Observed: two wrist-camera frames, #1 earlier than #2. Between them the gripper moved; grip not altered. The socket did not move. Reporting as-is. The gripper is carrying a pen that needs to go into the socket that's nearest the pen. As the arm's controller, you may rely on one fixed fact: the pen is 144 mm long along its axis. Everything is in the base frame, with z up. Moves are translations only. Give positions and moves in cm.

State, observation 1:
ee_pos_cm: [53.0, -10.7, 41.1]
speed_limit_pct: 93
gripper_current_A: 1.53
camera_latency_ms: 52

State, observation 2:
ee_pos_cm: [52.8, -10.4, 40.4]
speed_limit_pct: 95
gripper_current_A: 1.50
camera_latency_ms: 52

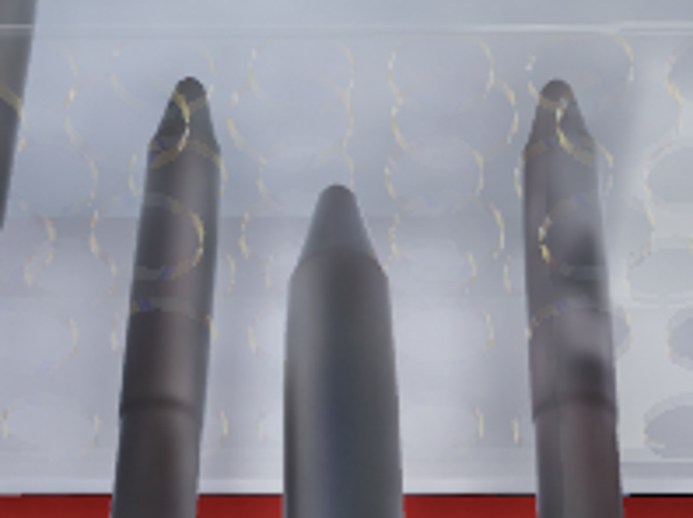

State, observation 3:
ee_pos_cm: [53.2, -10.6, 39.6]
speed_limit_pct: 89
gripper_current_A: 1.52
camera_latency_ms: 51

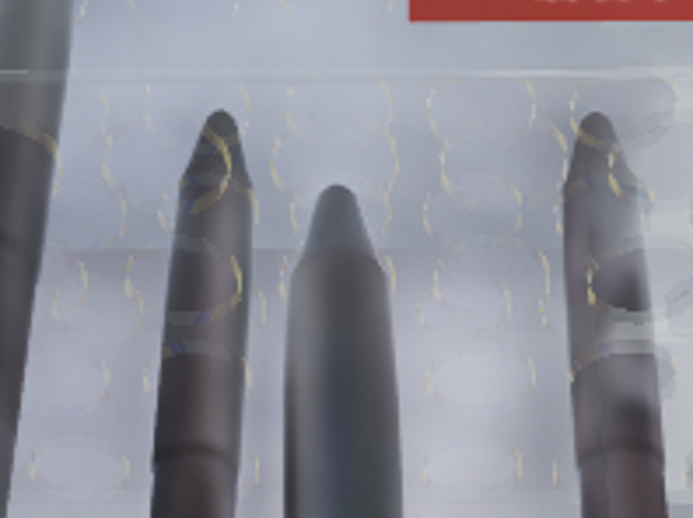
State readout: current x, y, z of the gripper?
[53.2, -10.6, 39.6]
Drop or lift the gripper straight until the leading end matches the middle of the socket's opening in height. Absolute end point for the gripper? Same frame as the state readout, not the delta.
[53.2, -10.6, 39.5]
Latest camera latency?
51 ms
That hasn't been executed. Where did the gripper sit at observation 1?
[53.0, -10.7, 41.1]
